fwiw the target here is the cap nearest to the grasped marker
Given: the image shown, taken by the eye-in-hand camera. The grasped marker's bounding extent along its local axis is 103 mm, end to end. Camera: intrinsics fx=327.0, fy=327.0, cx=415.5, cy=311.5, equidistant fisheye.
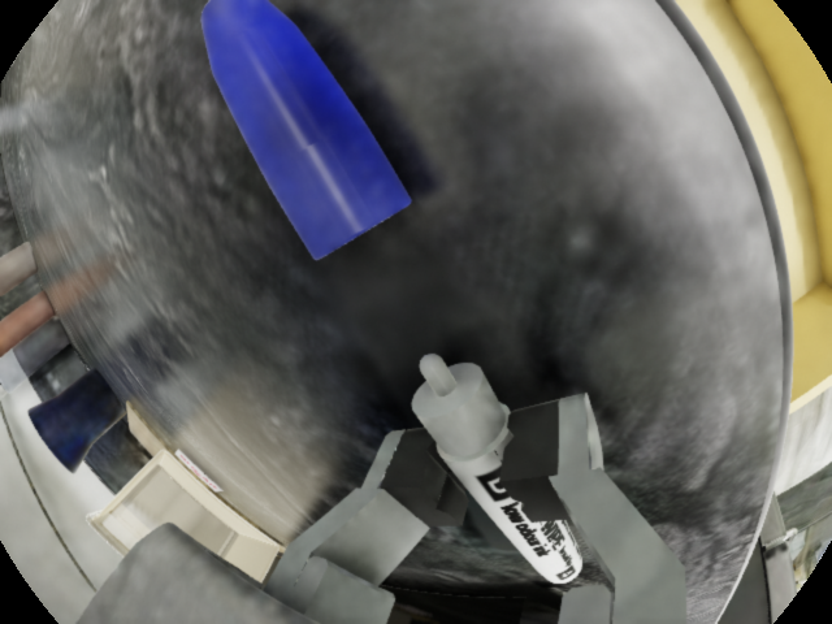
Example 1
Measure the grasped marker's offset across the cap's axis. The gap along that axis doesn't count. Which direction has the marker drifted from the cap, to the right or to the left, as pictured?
It has drifted to the left.
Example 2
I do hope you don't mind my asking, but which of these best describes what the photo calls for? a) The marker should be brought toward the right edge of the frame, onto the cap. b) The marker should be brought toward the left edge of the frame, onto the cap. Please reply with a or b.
a
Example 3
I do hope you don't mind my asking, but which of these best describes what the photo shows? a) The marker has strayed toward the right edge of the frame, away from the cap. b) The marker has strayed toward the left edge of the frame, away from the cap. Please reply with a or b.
b
